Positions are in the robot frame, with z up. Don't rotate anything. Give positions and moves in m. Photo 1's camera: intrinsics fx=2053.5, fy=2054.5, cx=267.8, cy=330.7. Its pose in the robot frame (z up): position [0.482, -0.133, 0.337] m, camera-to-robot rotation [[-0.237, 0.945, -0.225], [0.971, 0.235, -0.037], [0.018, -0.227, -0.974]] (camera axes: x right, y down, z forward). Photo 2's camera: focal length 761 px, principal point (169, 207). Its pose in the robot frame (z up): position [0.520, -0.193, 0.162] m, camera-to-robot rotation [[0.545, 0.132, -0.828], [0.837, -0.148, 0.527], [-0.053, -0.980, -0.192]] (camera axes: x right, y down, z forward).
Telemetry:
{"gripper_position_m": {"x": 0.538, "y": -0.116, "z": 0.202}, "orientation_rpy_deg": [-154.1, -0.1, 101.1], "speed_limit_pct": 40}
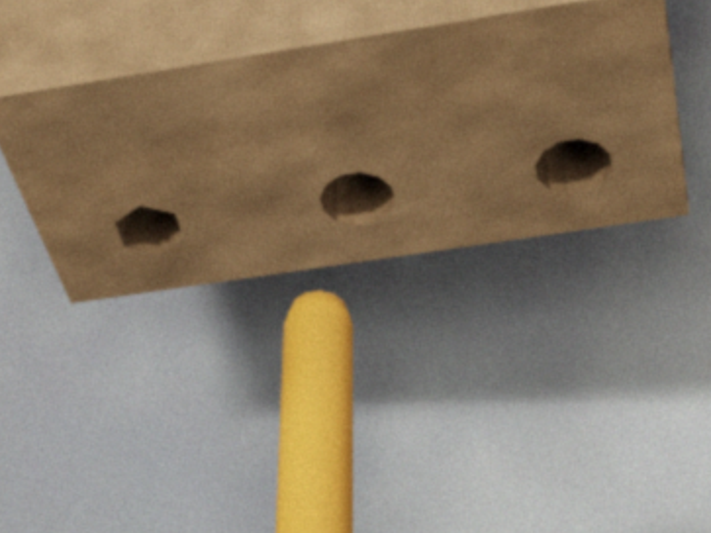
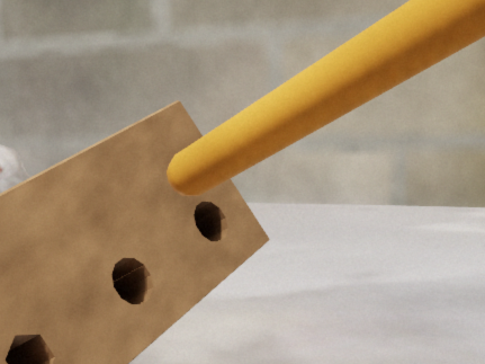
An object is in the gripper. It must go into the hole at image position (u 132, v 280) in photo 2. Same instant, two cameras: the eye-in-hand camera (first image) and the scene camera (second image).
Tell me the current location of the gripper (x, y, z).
{"x": 0.538, "y": -0.116, "z": 0.202}
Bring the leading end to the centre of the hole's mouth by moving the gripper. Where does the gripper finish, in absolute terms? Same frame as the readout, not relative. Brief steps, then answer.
Now at {"x": 0.538, "y": -0.116, "z": 0.202}
Move by {"x": -0.017, "y": 0.001, "z": -0.018}
x: 0.538 - 0.017 = 0.521
y: -0.116 + 0.001 = -0.115
z: 0.202 - 0.018 = 0.184
Answer: {"x": 0.521, "y": -0.115, "z": 0.184}
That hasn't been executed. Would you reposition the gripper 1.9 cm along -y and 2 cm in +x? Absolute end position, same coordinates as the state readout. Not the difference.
{"x": 0.558, "y": -0.135, "z": 0.202}
